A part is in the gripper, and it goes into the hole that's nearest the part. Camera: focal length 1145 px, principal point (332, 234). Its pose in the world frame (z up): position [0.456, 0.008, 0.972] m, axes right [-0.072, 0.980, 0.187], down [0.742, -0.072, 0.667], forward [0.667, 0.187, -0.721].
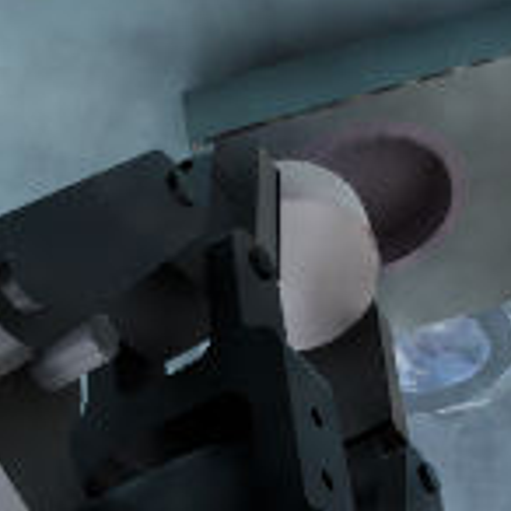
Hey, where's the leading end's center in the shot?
(282, 235)
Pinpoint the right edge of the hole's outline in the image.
(452, 182)
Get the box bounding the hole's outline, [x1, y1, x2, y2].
[278, 134, 452, 270]
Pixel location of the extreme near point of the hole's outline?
(350, 138)
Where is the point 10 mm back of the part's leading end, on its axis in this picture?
(288, 261)
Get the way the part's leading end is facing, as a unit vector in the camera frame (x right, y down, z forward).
[-0.14, -0.46, 0.87]
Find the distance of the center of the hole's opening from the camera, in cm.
23.3 cm
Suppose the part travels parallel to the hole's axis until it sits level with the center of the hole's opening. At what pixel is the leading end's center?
(269, 183)
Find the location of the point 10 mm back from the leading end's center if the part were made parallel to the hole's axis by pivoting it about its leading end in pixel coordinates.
(290, 272)
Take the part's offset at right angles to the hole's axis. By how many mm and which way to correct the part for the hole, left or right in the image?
17.2 mm right
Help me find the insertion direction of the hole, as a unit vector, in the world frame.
[0.00, 0.00, -1.00]
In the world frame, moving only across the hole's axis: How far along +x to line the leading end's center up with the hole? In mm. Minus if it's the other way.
7.8
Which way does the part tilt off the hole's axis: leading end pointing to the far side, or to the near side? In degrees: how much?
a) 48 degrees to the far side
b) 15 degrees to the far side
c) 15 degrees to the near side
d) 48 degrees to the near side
b
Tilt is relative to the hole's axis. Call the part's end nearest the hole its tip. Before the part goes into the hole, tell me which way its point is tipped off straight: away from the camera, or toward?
Away
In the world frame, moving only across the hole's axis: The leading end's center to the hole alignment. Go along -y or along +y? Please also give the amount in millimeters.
20.0 mm +y
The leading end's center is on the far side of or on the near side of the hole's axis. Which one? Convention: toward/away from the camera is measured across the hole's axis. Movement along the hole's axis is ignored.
near side
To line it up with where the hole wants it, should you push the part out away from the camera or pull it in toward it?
Push out
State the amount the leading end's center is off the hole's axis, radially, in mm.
21.5
